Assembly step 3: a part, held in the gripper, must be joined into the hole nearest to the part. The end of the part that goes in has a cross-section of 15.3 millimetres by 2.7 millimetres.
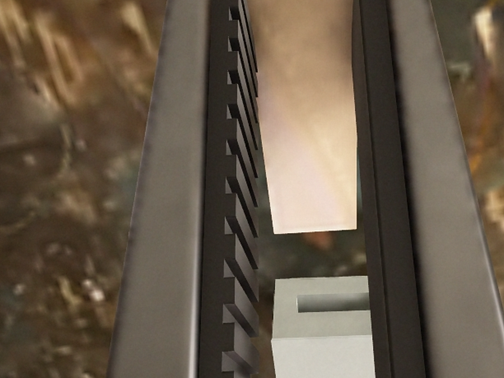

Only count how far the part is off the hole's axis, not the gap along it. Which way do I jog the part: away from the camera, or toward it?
away

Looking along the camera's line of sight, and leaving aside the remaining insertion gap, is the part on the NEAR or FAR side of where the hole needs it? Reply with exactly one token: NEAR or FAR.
NEAR

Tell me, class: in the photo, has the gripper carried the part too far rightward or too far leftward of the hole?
It has carried it too far leftward.

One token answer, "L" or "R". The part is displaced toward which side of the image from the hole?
L

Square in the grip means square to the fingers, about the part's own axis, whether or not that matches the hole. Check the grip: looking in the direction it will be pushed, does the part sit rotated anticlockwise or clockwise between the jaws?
It sits rotated anticlockwise between the jaws.

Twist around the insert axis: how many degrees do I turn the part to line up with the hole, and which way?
3°, clockwise

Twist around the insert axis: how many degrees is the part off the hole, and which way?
3°, counterclockwise
